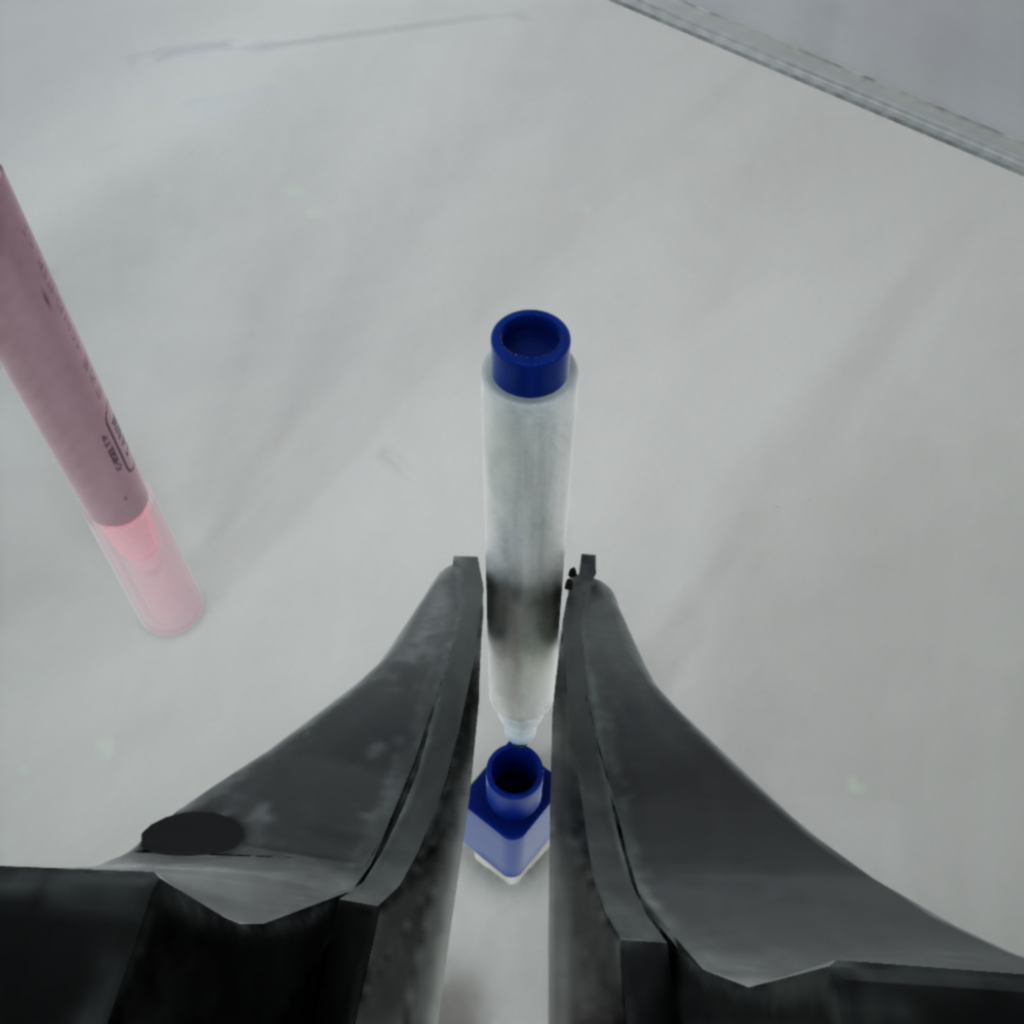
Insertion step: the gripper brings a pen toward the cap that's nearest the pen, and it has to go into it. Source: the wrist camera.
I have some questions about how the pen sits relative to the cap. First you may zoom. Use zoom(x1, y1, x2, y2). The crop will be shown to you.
zoom(420, 620, 590, 790)
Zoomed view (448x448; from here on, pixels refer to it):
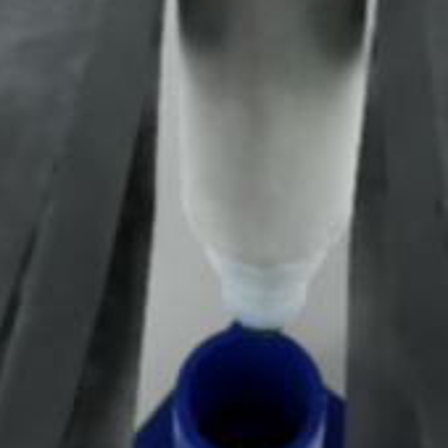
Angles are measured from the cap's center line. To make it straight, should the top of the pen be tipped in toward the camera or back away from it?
It should be tipped 4 degrees in toward the camera.
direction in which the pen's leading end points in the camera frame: [-0.01, 0.60, 0.80]
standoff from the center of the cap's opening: 4.6 mm
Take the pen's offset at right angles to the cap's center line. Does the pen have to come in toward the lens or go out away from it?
in
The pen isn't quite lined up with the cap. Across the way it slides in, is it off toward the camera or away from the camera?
away
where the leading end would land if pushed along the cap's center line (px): [262, 348]
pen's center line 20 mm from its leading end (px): [268, 154]
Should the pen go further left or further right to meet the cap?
left
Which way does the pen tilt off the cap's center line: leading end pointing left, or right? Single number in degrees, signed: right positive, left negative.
0
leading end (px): [263, 319]
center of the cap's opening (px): [249, 396]
